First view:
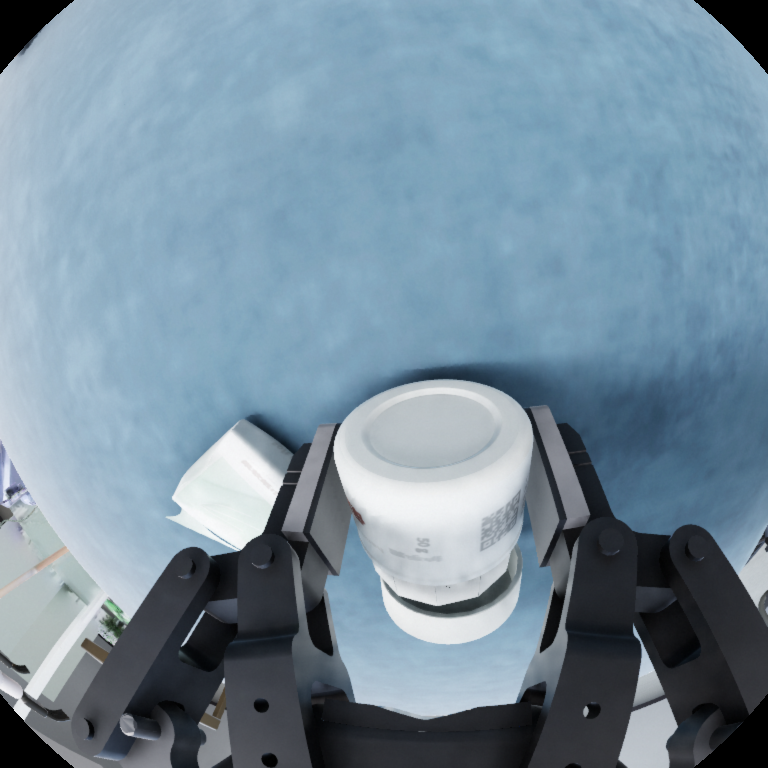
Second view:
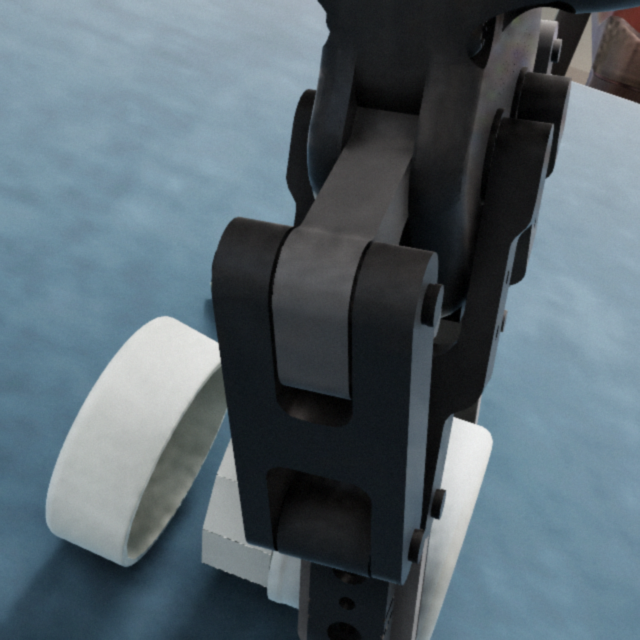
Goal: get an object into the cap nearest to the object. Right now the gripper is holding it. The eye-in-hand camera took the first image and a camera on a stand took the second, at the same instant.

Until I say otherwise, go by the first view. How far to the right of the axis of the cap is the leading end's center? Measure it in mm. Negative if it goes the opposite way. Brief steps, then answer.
Leading end at (442, 543), cap at (451, 559)
Gap along the axis ≈ 12.9 mm
Pushed straight in, it lands at (442, 567)
Its miss has a component of 8.2 px to the left
Scale that way ≈ 2.81 px/mm
Offset = 8.2 / 2.81 = 2.9 mm
Answer: -2.9
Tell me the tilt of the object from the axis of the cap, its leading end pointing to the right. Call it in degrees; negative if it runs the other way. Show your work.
Leading end at (442, 543)
30 mm back along its center line: (436, 479)
If it were straight, that would be at (438, 469)
The difference has a component of 2.3 px to the left
At about 3.62 px/mm, that's 2.3 / 3.62 = 0.6 mm
Its rear end leans asin(0.6 / 30) = 1° that way, so its leading end points to the right
Answer: 1
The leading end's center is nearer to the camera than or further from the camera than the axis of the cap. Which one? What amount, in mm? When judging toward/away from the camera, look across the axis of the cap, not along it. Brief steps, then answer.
The first view: leading end at (442, 543), cap at (451, 559)
The second view: leading end at (246, 464), cap at (184, 458)
Let g be the gap along the axis, d the offset away from the first view's camera, and s the offset to the right in the first view
s ≈ -2.9 mm
In the first view it looks 5.5 mm out along the axis: 0.66 g + 0.75 d + 0.01 s = 5.5
In the second view it looks 12.6 mm out along the axis: 0.98 g + 0.13 d - 0.13 s = 12.6
Solving: g = 13.0 mm, d = -4.1 mm
Answer: Nearer, 4.1 mm
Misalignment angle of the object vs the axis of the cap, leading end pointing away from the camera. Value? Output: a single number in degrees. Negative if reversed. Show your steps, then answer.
If it were straight, the object would be seen about 44° from end-on
It's seen about 36° from end-on
Its rear end leans 44 - 36 = 8° nearer to the camera, so its leading end points further from the camera
Answer: 8
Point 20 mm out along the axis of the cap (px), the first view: (450, 519)
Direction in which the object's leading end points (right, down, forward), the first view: [0.16, 0.88, 0.44]
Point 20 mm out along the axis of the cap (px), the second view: (265, 499)
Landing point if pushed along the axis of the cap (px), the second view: (194, 438)
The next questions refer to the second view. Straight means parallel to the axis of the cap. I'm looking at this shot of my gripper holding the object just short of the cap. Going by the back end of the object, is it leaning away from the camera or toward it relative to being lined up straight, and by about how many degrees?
Toward the camera, 5°
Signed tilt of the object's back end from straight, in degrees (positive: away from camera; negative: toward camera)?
-5°
